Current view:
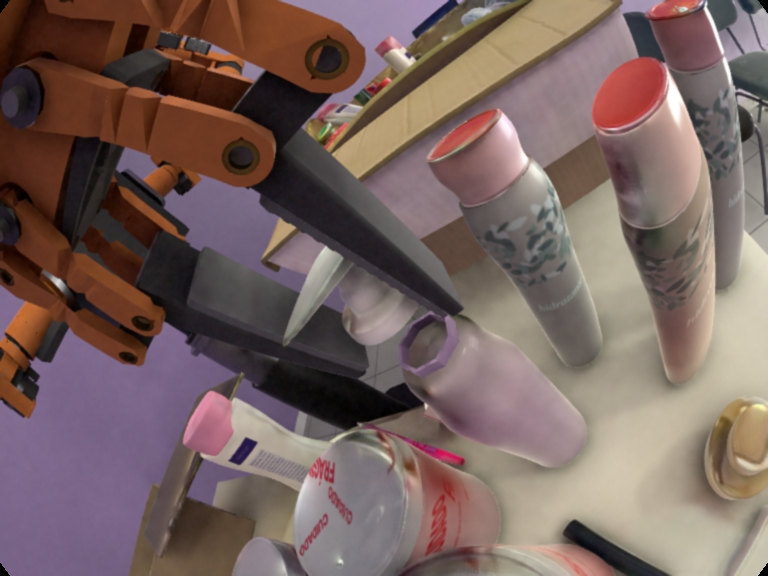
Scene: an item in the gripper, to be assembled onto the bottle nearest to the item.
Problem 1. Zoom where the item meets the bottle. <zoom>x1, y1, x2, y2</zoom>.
<zoom>250, 240, 440, 430</zoom>
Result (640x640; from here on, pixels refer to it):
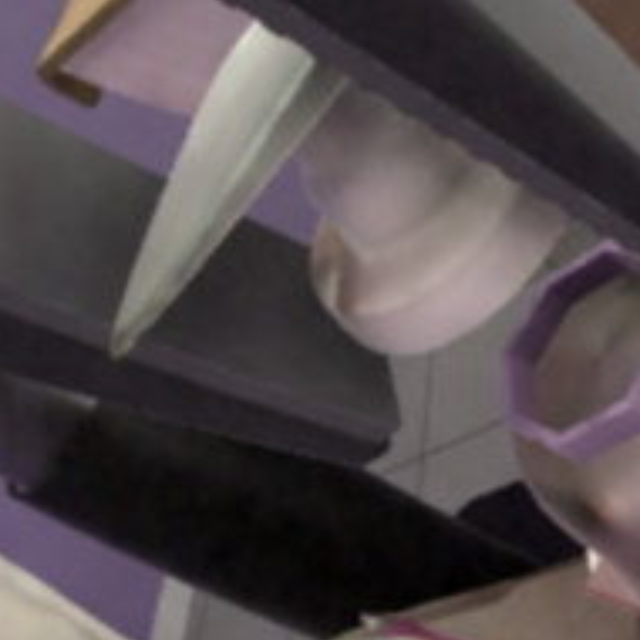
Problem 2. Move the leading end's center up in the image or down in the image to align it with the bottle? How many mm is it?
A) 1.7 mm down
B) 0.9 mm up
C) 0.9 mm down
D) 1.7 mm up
A
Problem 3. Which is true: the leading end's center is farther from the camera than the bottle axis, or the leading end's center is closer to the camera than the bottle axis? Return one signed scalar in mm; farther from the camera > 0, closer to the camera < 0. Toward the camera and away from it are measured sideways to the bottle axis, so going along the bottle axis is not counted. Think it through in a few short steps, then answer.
Leading end at (462,227), bottle at (582,338)
Gap along the axis ≈ 21.2 mm
Pushed straight on, it lands at (592,326)
Its miss has a component of 1.3 px closer to the camera
Scale that way ≈ 5.61 px/mm
Offset = 1.3 / 5.61 = 0.2 mm
So: -0.2
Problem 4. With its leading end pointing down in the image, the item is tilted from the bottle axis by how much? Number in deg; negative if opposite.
3
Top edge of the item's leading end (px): (559,110)
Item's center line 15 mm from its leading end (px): (360,139)
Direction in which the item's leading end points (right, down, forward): [0.65, 0.59, 0.48]
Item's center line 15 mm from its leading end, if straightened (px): (354,144)
